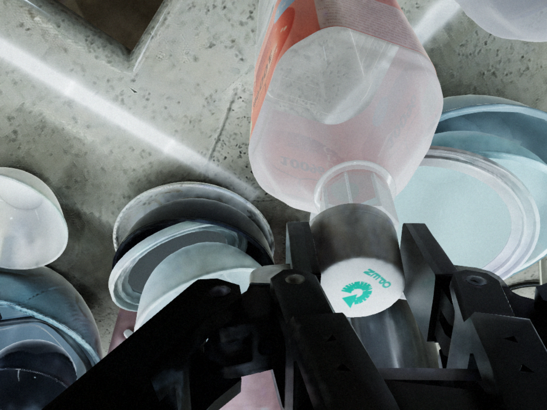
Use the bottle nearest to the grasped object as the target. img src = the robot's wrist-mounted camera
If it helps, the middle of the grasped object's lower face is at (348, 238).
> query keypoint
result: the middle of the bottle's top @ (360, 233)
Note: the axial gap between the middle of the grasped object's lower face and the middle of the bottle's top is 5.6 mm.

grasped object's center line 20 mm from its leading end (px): (355, 281)
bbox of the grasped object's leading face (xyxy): [302, 202, 395, 270]
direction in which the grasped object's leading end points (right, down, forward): [0.00, -0.64, 0.77]
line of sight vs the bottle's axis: 43.9°
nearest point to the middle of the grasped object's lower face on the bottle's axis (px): (362, 244)
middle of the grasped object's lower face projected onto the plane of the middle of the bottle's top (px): (346, 227)
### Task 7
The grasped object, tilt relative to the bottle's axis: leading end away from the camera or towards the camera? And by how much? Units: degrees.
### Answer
0.0°
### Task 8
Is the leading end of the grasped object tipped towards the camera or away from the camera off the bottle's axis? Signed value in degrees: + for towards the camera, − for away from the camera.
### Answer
0.0
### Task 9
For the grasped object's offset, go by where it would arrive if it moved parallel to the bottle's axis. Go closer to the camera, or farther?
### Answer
Farther.
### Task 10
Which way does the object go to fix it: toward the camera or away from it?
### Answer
Away from the camera, 3.8 mm.
